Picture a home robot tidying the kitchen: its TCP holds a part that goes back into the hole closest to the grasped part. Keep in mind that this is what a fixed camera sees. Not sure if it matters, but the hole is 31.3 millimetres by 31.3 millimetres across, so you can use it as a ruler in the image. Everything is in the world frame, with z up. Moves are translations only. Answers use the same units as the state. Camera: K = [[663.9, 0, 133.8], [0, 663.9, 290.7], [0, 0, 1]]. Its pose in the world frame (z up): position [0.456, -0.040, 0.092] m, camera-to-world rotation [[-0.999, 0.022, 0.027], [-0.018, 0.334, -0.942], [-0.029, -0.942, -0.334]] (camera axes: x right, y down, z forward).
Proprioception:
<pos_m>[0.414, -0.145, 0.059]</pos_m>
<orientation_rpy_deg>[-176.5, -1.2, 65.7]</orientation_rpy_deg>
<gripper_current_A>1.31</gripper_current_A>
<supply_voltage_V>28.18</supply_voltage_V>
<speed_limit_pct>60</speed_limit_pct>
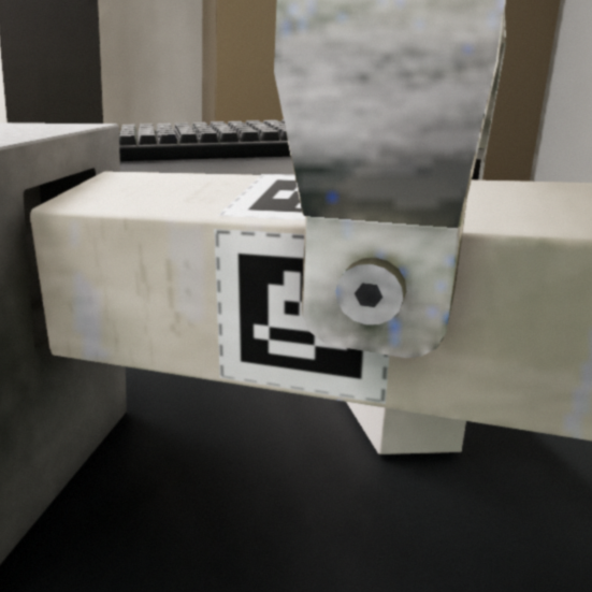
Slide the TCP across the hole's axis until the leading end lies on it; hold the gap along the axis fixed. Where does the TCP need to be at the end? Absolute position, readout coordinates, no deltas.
[0.414, -0.145, 0.060]
